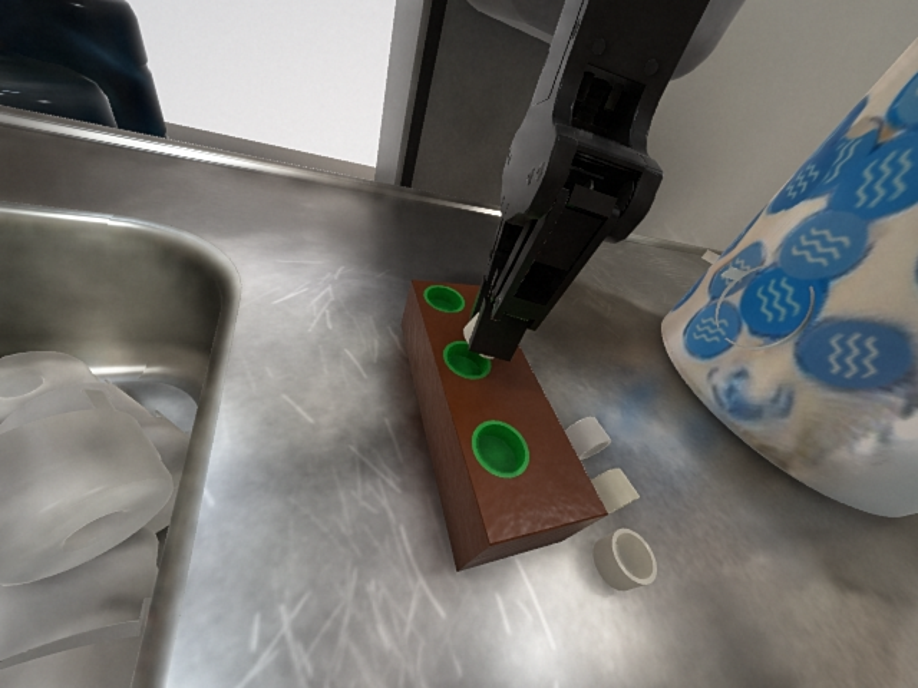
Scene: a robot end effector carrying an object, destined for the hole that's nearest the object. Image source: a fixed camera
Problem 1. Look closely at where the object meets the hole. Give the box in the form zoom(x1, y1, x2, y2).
zoom(390, 280, 540, 430)
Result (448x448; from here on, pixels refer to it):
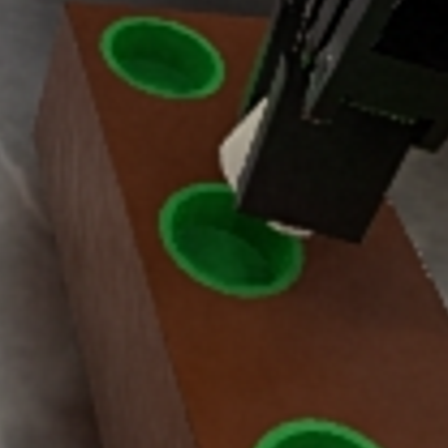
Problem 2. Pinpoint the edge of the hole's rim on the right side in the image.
(291, 265)
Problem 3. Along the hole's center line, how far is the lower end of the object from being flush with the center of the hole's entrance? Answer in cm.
0.88 cm
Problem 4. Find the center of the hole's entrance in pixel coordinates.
(232, 237)
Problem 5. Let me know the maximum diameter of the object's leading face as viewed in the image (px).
128
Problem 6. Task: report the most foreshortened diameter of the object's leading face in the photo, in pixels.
52
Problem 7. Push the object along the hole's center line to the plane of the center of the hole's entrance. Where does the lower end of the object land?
(247, 230)
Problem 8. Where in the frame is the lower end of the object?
(266, 190)
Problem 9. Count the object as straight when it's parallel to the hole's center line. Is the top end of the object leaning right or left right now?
Right
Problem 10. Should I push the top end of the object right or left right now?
Left
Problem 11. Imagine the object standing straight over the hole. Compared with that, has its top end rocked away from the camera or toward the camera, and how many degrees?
Away from the camera, 14 degrees.
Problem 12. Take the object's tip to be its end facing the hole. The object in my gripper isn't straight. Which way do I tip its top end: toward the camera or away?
Toward the camera.
